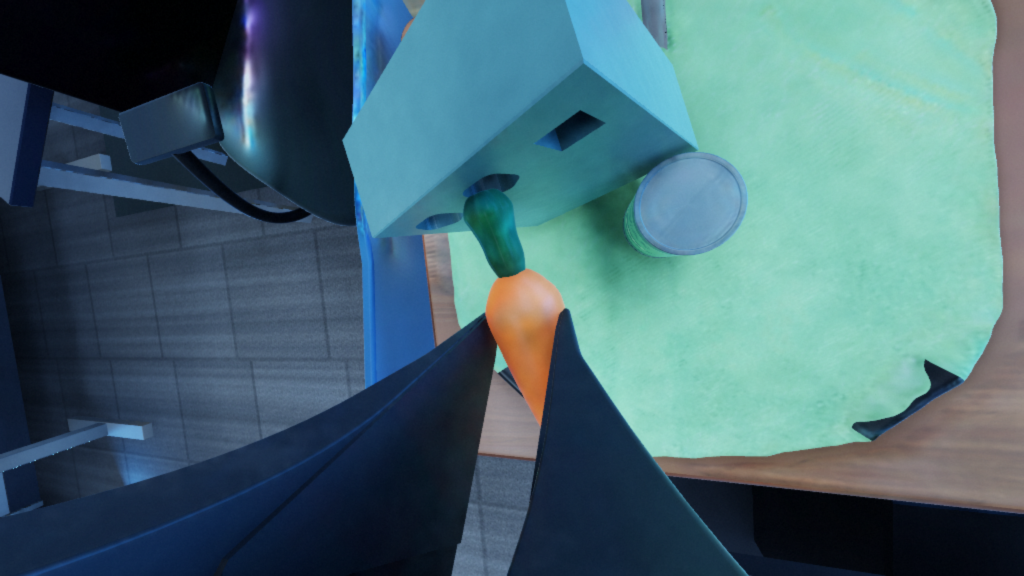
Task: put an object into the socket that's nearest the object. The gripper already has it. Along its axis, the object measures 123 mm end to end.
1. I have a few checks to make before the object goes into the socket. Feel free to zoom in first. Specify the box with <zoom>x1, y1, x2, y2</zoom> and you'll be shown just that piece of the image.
<zoom>340, 150, 590, 400</zoom>
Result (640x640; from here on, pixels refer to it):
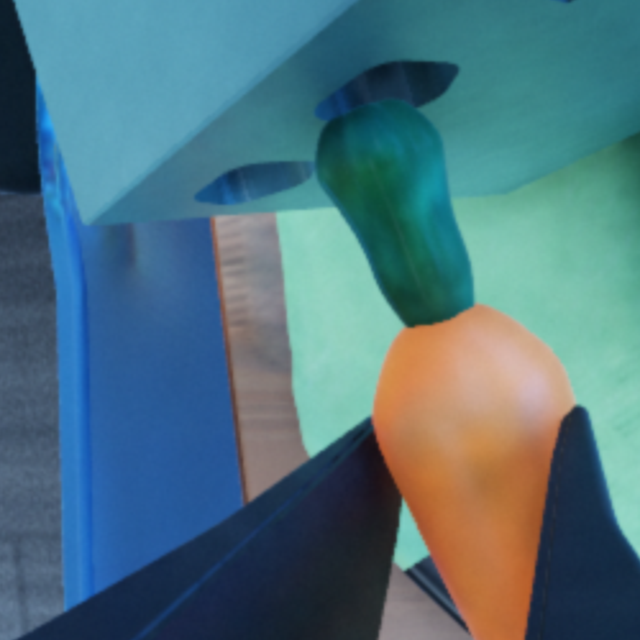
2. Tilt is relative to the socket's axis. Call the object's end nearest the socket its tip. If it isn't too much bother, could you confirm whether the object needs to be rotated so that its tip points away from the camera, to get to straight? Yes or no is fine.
Yes
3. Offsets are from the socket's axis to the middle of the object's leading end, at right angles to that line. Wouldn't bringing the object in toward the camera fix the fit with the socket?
No
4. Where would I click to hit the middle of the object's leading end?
(359, 108)
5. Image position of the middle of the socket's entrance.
(388, 93)
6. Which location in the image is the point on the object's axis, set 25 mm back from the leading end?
(424, 282)
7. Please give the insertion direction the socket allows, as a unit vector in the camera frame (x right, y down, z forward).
[-0.30, -0.96, 0.00]
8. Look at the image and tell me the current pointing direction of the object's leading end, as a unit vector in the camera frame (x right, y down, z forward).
[-0.34, -0.92, -0.20]
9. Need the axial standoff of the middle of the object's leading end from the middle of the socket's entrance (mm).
1.7 mm
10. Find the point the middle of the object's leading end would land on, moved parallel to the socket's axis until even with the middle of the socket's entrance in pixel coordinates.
(356, 96)
